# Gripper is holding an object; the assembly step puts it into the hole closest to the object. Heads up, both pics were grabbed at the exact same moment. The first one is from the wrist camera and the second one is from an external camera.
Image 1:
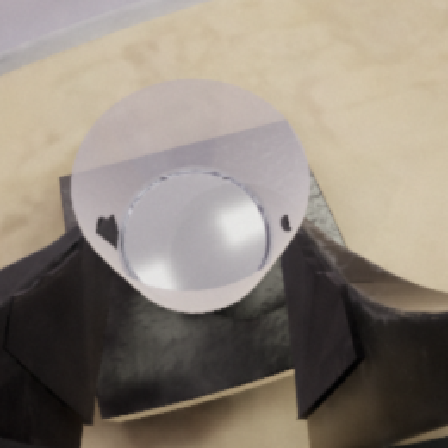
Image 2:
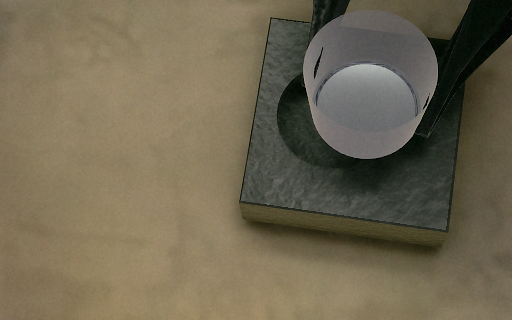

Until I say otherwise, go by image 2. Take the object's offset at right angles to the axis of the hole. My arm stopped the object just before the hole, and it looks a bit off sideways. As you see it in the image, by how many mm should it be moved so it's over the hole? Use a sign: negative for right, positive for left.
+16.5 mm
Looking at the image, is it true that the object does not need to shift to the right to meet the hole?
Yes
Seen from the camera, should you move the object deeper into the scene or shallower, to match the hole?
Deeper
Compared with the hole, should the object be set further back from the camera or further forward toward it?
Further back
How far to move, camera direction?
1.8 mm away from the camera.
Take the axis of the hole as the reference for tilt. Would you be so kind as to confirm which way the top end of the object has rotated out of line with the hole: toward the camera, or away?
Away
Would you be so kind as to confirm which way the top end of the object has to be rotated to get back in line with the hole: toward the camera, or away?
Toward
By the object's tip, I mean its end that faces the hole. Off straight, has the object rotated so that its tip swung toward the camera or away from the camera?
Toward the camera
